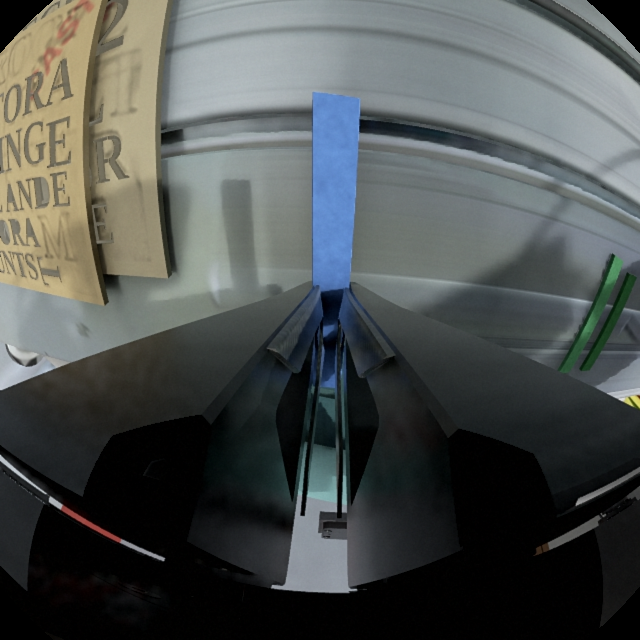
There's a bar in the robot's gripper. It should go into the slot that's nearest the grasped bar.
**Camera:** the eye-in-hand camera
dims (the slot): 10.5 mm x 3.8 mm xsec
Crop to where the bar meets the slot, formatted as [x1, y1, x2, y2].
[270, 300, 380, 410]
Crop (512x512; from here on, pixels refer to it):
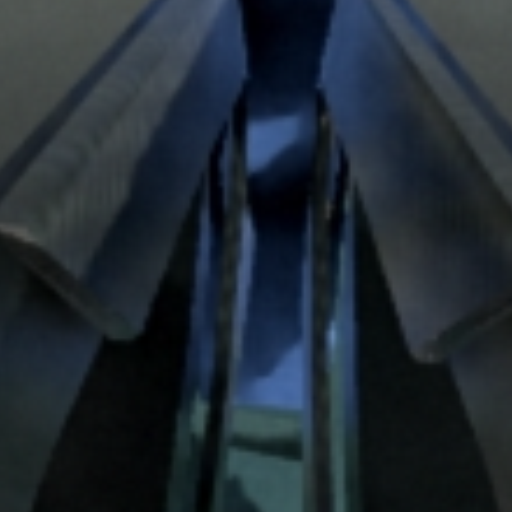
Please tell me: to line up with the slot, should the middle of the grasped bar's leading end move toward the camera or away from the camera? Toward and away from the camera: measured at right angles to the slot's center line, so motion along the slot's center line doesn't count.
Toward
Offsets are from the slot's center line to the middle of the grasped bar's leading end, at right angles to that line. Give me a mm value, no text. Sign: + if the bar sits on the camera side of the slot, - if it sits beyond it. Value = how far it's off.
-2.3
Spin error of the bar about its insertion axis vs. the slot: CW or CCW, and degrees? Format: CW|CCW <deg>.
CCW 11
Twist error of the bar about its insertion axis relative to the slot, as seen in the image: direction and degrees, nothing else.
counterclockwise 11°
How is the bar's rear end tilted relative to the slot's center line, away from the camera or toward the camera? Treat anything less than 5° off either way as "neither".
neither
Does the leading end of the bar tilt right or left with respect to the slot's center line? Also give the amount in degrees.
Right, 1°
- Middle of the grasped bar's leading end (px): (263, 393)
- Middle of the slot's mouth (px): (255, 433)
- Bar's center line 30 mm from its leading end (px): (281, 58)
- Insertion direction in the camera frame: [-0.03, 0.83, 0.56]
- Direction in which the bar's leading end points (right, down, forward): [-0.02, 0.82, 0.57]
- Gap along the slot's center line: 2.0 mm
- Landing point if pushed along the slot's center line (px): (262, 411)
